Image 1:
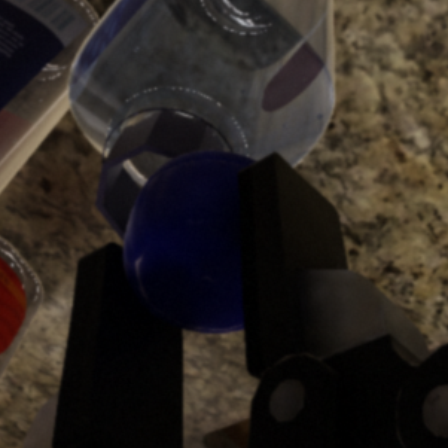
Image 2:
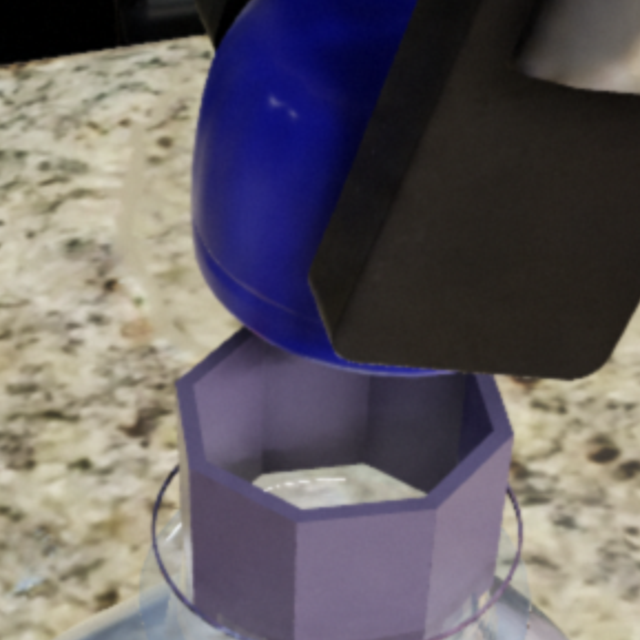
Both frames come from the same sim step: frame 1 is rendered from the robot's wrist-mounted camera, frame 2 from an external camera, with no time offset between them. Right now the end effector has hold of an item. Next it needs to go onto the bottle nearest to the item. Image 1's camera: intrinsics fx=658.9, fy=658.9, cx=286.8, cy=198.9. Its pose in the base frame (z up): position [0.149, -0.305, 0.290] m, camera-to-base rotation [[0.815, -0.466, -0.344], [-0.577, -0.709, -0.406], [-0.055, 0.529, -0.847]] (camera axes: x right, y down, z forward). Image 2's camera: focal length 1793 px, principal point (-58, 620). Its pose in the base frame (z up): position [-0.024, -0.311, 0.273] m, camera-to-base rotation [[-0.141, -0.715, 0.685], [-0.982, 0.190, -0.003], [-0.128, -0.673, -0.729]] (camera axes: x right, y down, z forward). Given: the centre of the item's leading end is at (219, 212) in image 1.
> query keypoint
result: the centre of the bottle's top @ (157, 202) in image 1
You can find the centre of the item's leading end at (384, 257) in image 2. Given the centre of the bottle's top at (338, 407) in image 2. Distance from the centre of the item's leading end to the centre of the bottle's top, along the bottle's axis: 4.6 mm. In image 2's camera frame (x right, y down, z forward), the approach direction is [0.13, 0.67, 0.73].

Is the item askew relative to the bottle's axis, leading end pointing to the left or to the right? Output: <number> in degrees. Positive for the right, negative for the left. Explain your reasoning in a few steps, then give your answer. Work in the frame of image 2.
Leading end at (384, 257)
10 mm back along its center line: (402, 152)
If it were straight, that would be at (390, 151)
The difference has a component of 11.9 px to the right
At about 13.35 px/mm, that's 11.9 / 13.35 = 0.9 mm
Its tail end leans asin(0.9 / 10) = 5° that way, so its leading end points to the left
=> -5

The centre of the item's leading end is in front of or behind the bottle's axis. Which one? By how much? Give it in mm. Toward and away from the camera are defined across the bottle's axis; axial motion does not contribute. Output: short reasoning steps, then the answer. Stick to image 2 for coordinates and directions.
Image 2: leading end at (384, 257), bottle at (338, 407)
Image 1: leading end at (219, 212), bottle at (157, 202)
Let g be the gap along the axis, d the offset away from image 2's camera, and s the offset to the right in image 2
s ≈ 2.9 mm
In image 2 it looks 12.1 mm out along the axis: 0.75 g + 0.66 d - 0.01 s = 12.1
In image 1 it looks -2.6 mm out along the axis: 0.58 g - 0.53 d + 0.62 s = -2.6
Solving: g = 4.5 mm, d = 13.2 mm
=> behind, 13.2 mm
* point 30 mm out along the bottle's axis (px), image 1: (117, 298)
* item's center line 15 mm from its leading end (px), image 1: (209, 264)
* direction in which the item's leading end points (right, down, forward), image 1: [0.04, -0.60, 0.80]
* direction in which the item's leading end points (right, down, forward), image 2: [0.04, 0.65, 0.75]
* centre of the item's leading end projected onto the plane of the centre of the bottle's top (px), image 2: (381, 303)
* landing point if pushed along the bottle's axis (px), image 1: (222, 200)

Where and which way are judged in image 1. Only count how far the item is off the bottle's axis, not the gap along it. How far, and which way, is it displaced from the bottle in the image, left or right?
12.4 mm right

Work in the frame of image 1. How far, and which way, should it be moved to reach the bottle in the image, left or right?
12.4 mm left
